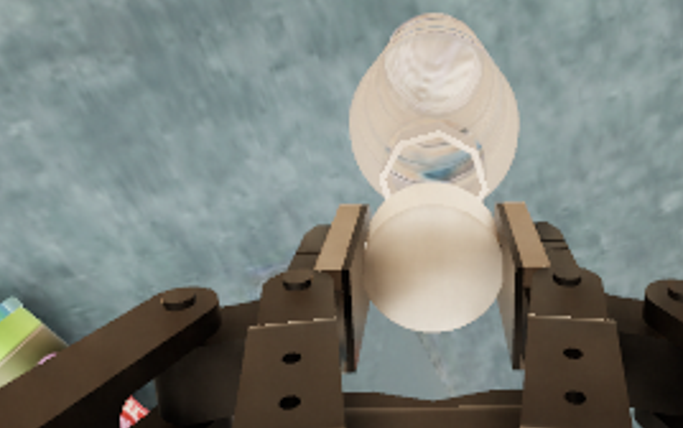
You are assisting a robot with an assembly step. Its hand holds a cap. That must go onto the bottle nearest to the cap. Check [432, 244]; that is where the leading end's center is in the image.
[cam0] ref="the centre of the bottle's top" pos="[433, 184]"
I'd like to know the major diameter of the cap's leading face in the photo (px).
131
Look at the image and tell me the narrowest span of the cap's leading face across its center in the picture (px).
118
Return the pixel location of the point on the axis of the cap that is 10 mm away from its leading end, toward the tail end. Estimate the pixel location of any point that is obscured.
[432, 264]
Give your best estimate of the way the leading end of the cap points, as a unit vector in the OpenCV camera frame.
[-0.01, -0.33, 0.94]
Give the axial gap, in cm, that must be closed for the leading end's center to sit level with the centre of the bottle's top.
0.24 cm
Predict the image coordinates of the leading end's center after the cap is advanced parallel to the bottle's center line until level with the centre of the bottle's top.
[432, 240]
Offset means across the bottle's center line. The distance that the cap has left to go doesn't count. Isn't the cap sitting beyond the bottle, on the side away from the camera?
Yes
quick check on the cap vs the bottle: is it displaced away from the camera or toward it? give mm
away from the camera, 13.8 mm
